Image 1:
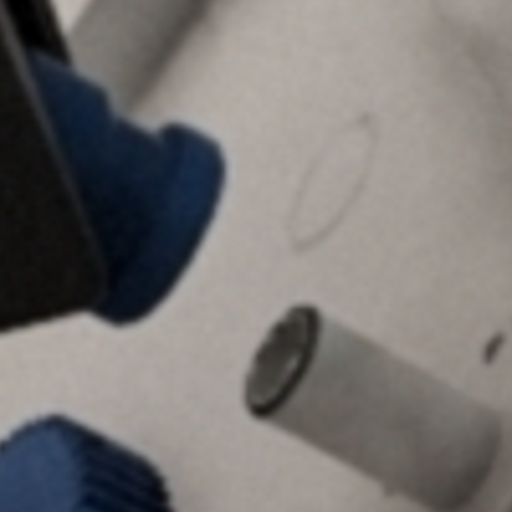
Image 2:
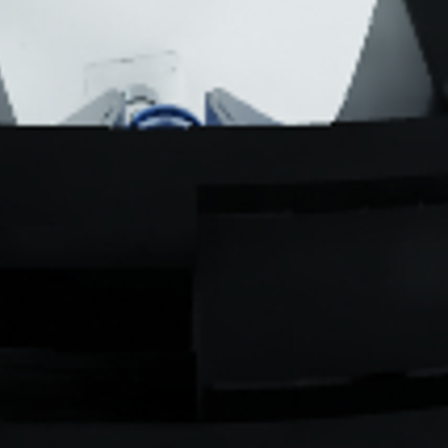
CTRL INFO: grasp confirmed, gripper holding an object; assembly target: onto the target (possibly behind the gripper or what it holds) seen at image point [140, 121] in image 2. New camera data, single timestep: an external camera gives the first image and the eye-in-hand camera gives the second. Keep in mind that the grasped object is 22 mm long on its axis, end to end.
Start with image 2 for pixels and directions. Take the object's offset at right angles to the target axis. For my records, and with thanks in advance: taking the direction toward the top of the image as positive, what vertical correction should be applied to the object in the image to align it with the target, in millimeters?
+2.2 mm
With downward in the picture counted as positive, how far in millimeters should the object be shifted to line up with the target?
-2.2 mm
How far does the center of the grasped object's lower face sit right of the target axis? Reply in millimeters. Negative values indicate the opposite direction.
3.8
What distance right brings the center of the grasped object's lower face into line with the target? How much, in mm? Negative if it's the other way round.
-3.8
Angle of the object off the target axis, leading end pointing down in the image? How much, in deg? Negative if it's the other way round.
0
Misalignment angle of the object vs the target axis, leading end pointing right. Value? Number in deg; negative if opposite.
1
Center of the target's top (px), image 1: x=277, y=357
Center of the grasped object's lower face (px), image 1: x=169, y=235
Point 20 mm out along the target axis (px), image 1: x=24, y=218
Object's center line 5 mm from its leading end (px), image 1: x=107, y=201
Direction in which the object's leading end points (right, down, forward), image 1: [0.86, 0.47, 0.21]
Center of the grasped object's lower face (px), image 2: x=165, y=146
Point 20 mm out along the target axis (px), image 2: x=141, y=145
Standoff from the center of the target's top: 10.1 mm
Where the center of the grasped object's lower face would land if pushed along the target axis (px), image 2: x=163, y=134
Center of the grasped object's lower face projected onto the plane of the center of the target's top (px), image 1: x=292, y=303
